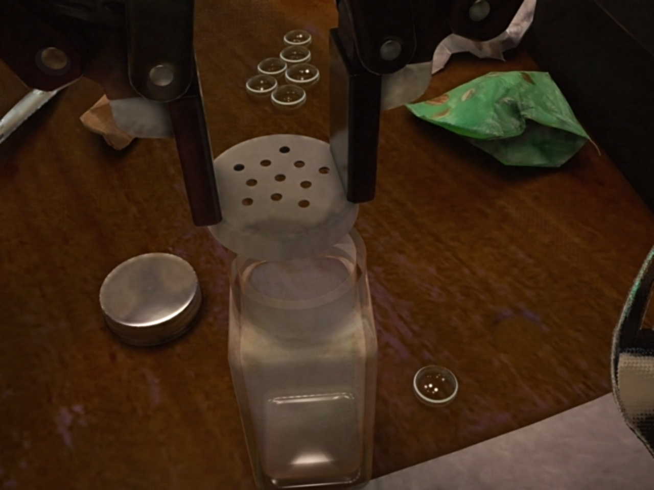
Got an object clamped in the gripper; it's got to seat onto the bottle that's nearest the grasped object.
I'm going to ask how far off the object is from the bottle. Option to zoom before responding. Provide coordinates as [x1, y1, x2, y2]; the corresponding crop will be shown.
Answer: [120, 130, 430, 440]
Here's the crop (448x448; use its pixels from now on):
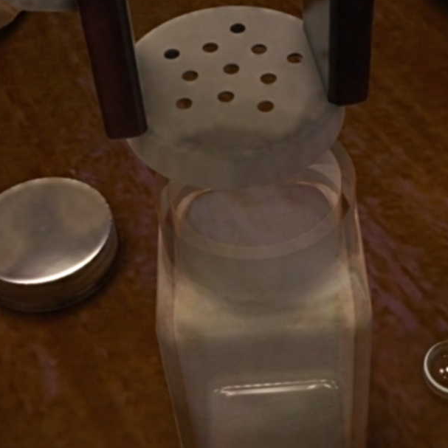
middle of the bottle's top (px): (254, 180)
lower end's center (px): (233, 109)
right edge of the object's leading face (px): (343, 101)
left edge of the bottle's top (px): (152, 189)
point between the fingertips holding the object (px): (233, 91)
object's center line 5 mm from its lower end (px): (232, 88)
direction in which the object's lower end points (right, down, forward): [0.01, 0.70, 0.71]
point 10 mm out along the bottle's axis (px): (251, 141)
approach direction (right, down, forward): [0.02, 0.70, 0.72]
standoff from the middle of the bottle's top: 11.4 mm
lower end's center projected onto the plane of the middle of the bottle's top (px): (237, 153)
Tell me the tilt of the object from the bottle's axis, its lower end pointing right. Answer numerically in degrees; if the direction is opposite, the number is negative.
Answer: -0.6
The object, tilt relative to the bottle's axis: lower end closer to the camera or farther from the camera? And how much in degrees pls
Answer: 0.3° closer
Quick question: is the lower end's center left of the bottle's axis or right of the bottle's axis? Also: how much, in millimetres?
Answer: 2.7 mm left
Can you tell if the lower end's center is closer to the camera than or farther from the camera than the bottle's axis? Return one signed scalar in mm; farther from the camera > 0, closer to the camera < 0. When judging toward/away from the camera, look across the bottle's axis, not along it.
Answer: 7.3
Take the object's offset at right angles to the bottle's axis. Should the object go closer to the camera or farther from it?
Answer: Closer
